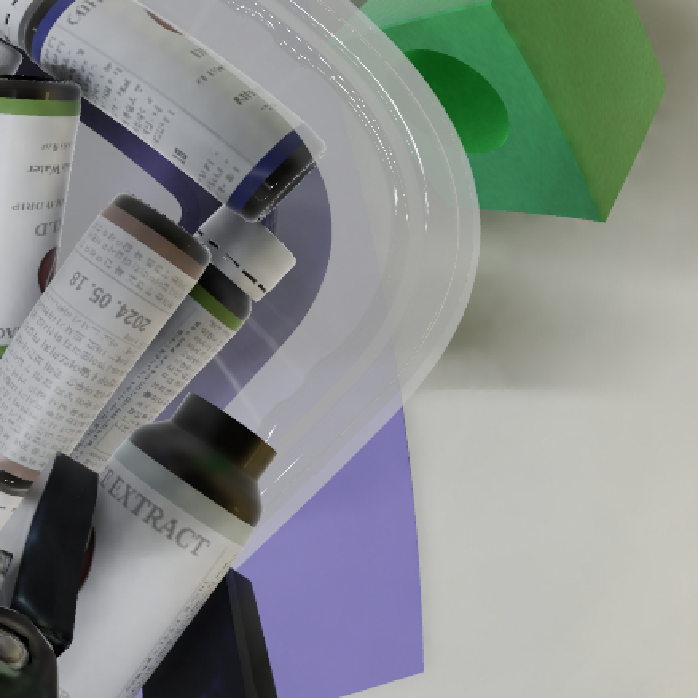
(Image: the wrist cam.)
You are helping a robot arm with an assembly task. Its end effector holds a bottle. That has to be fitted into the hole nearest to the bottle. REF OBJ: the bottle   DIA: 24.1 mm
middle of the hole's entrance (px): x=446, y=103
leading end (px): x=233, y=423
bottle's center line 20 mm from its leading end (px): x=156, y=532
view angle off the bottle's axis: 86°
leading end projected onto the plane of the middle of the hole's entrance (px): x=462, y=104
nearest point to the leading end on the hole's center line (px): x=219, y=415
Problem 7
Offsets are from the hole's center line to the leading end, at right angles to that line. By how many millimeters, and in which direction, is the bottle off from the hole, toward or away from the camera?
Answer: 2.4 mm toward the camera
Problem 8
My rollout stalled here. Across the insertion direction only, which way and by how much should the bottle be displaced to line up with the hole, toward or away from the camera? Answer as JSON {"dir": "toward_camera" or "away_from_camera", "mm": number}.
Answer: {"dir": "away_from_camera", "mm": 2.4}
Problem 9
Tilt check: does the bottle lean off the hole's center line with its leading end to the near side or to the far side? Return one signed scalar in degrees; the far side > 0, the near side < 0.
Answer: -1
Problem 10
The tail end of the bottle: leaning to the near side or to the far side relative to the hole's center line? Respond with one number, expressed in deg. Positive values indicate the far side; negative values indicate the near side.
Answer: 1
